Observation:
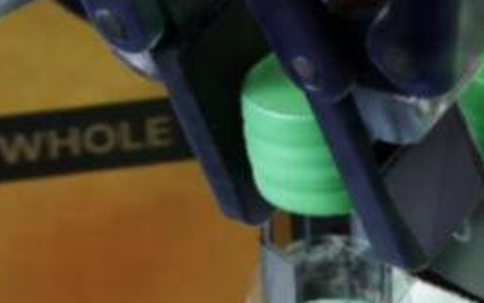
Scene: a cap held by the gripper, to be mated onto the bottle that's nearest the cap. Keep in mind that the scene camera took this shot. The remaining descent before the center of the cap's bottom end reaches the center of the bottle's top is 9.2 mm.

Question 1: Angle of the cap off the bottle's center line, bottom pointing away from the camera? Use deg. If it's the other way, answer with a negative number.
-11
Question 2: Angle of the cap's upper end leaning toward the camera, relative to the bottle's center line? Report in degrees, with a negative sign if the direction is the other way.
-11
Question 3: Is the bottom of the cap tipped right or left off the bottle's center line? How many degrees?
6 degrees right
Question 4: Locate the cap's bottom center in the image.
(338, 173)
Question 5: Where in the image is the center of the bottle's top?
(325, 224)
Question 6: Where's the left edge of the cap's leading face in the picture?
(254, 186)
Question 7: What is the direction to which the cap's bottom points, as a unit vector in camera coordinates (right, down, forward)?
[0.17, 0.83, 0.53]
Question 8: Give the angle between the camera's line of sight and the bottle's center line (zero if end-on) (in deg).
48
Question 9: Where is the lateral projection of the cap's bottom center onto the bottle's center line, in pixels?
(322, 179)
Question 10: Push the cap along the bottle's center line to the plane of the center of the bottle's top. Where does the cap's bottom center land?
(340, 218)
